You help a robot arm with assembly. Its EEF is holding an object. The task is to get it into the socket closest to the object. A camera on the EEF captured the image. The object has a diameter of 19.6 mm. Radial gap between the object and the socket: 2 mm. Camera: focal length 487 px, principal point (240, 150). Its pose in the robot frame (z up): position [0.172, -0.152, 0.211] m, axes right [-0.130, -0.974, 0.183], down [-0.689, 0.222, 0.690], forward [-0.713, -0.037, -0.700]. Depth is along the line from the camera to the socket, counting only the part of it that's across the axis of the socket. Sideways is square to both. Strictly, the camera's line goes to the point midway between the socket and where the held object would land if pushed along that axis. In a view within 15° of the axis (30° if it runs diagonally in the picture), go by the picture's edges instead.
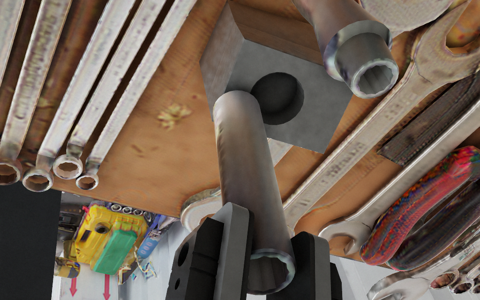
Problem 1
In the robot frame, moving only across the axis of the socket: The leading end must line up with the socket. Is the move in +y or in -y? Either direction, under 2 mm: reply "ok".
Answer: -y
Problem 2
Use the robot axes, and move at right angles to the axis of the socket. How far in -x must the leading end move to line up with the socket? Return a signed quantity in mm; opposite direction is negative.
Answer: -0.7
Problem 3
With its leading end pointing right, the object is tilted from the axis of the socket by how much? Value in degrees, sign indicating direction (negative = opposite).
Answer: +5
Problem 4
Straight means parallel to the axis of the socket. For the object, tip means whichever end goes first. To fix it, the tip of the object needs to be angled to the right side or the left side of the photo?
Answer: It needs to be angled to the left side.
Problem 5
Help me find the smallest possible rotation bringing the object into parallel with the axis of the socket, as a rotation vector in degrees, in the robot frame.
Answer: [4, 7, -1]
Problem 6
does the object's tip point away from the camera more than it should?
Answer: no
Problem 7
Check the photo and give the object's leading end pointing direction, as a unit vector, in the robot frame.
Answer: [-0.19, -0.07, -0.98]
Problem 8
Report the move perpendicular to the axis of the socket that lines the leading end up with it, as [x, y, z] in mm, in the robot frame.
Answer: [0.7, -17.6, -0.2]
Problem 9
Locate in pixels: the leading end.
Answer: (236, 111)
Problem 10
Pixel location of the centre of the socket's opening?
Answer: (276, 99)
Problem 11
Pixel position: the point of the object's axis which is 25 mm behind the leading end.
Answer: (242, 144)
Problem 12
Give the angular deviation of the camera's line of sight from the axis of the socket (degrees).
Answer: 25
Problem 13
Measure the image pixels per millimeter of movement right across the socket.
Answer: 2.4
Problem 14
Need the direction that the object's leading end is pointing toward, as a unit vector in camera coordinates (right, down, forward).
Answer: [-0.09, -0.56, 0.82]
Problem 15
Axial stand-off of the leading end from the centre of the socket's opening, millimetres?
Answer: 1.5 mm
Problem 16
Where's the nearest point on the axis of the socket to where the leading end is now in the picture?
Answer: (277, 100)
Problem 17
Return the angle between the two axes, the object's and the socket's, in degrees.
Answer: 8
